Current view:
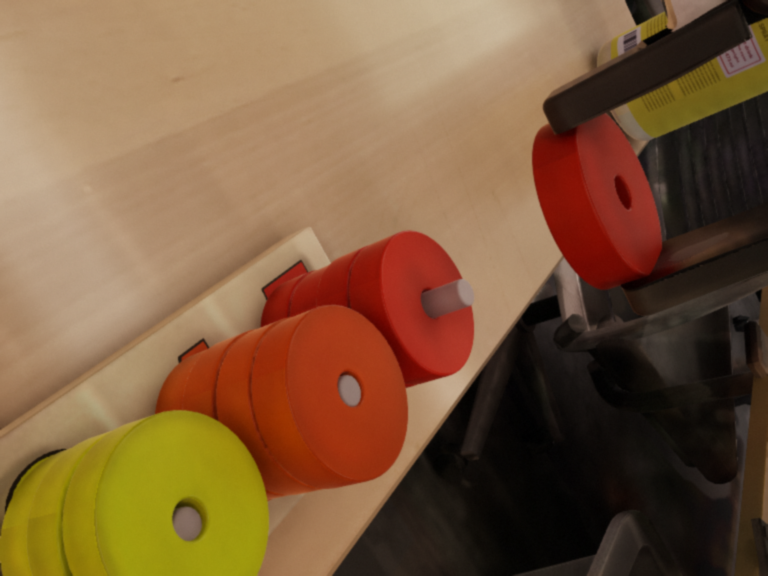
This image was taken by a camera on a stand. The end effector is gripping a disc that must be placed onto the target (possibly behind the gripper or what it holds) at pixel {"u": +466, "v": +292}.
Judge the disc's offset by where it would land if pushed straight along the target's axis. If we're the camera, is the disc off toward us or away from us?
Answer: toward us
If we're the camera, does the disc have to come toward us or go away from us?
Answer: away from us
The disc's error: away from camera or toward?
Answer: Toward the camera.
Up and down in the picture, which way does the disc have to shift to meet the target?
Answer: Down
